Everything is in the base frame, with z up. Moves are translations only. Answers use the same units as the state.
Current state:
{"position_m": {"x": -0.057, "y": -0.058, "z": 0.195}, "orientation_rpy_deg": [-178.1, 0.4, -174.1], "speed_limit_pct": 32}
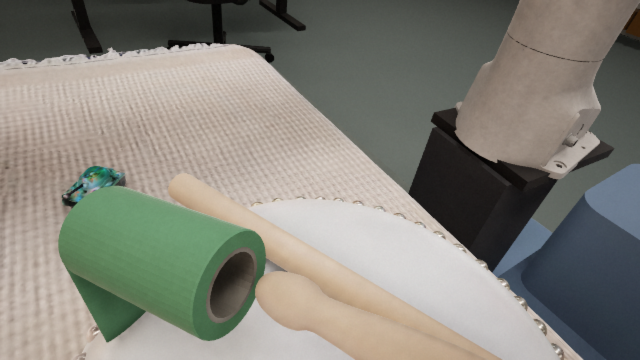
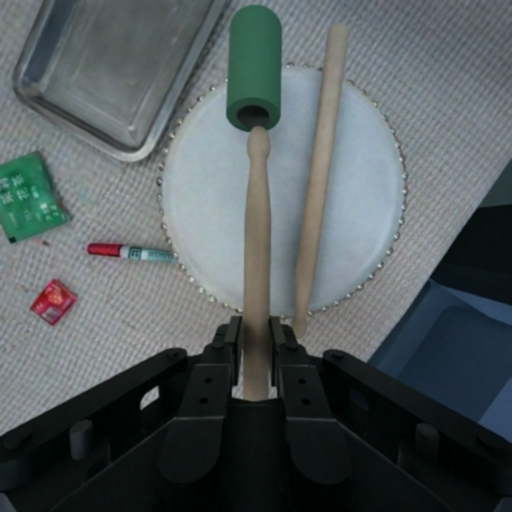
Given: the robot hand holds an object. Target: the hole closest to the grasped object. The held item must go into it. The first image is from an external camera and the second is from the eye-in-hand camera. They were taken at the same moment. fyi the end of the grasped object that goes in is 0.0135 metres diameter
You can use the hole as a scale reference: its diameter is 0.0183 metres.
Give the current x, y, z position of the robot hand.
{"x": -0.057, "y": -0.058, "z": 0.195}
